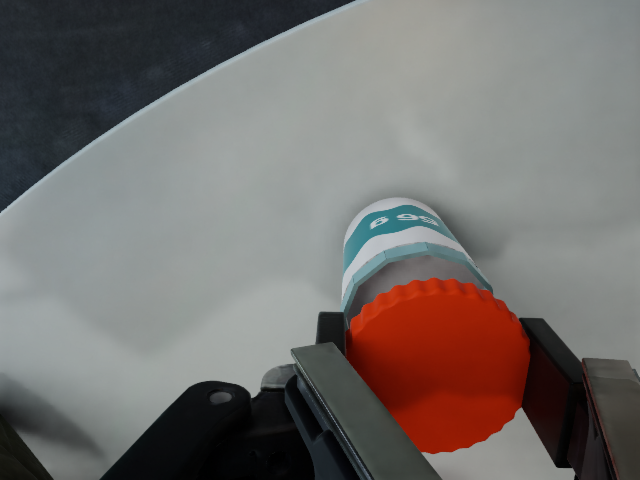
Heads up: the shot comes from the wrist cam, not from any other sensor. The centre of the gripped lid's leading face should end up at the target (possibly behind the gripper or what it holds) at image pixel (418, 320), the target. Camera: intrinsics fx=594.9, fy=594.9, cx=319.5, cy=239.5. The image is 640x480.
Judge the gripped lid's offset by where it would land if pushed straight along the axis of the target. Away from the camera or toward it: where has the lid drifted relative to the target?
Away from it

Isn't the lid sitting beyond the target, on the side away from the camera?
Yes

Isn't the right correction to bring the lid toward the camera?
Yes

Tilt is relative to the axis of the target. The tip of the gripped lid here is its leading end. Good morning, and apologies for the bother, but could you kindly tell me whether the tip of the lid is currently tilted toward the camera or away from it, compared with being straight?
Away
